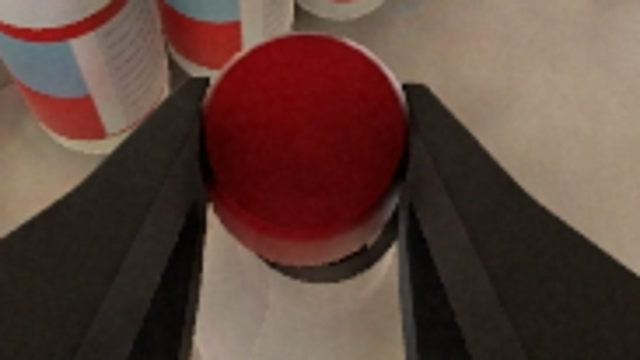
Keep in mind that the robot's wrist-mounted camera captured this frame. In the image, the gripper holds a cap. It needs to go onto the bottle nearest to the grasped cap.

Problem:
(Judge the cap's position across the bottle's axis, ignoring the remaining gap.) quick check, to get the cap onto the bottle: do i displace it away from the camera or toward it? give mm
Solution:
toward the camera, 3.6 mm
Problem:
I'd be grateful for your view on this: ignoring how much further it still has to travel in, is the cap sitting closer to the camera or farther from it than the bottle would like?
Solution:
farther
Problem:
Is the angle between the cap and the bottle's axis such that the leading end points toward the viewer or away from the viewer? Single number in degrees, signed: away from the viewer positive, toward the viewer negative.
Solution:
5
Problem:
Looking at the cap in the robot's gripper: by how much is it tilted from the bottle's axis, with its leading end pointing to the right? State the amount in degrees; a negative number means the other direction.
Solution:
0
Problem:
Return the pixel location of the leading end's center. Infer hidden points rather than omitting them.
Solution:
(304, 160)
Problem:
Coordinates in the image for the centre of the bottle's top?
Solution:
(321, 195)
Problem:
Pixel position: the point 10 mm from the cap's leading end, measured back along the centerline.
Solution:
(304, 138)
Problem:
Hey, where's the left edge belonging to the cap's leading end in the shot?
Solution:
(204, 151)
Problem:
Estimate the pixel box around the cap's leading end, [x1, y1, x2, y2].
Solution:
[203, 66, 403, 266]
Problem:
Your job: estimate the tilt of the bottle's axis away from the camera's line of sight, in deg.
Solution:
18
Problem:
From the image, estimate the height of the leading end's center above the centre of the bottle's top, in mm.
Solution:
1.6
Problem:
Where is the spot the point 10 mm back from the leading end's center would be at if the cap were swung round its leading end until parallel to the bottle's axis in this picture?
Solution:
(306, 130)
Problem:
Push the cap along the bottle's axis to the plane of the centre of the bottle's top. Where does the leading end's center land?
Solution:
(303, 165)
